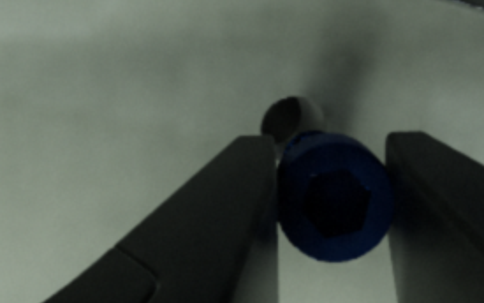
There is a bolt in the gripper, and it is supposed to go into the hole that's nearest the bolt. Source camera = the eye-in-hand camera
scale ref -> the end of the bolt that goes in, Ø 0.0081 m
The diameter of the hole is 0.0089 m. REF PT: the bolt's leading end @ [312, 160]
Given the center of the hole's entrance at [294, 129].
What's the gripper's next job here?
Tilt the bolt's tail end 10° right and 3° down in the image, pivoting on its leading end. Shift the bolt 2 mm left and 4 mm up in the image. Then push it straight in.

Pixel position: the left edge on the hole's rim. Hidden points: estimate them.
[261, 131]

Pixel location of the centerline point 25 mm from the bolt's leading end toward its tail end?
[332, 196]

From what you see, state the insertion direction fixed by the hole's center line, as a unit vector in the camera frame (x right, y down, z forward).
[-0.22, -0.03, 0.97]

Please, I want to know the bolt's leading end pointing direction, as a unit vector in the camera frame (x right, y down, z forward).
[-0.05, 0.01, 1.00]

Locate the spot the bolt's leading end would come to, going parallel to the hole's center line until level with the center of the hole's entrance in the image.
[307, 156]
